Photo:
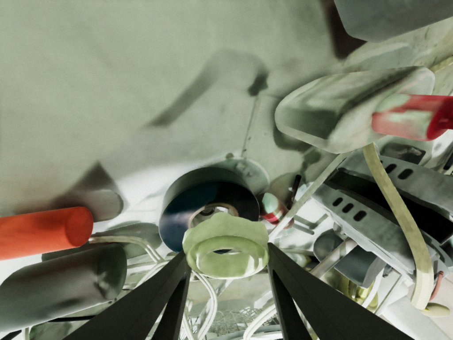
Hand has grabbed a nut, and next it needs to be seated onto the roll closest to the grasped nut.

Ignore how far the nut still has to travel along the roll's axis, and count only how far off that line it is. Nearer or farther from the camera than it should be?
nearer
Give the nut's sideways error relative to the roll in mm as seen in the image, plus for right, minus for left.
+7 mm
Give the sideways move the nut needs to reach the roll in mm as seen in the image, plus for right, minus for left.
-7 mm
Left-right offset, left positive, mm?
-7 mm
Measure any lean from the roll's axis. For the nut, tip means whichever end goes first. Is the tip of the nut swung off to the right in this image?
Yes.
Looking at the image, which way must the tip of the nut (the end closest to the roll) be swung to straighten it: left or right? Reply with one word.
left
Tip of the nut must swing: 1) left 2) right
1
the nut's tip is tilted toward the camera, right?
yes
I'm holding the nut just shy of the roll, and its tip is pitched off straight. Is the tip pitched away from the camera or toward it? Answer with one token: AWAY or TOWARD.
TOWARD
